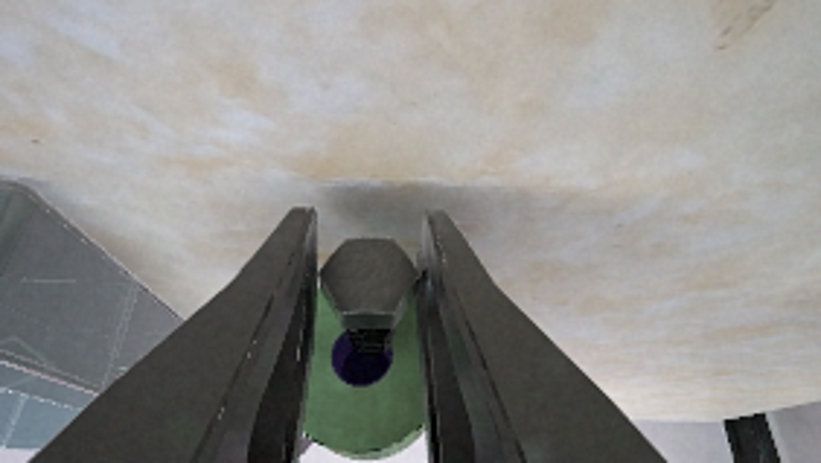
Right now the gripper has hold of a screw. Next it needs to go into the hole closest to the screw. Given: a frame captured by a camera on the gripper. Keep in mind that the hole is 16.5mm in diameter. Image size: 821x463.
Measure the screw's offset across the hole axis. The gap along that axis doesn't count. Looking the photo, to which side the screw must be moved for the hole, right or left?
Left
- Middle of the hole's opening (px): (361, 355)
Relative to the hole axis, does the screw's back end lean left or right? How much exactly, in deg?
3 deg right
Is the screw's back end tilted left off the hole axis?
No
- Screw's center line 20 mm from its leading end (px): (371, 301)
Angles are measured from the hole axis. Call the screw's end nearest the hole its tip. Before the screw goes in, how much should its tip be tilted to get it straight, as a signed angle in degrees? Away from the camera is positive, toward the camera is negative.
+8°
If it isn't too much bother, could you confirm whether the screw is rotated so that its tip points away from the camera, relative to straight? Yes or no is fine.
No
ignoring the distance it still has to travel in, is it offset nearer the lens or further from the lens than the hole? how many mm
further from the lens, 4.6 mm
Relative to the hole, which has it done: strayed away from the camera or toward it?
away
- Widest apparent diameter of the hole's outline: 57 px
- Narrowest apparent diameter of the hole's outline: 55 px
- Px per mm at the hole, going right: 3.5
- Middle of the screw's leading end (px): (373, 335)
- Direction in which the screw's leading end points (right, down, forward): [-0.04, 0.60, 0.80]
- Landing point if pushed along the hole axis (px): (373, 336)
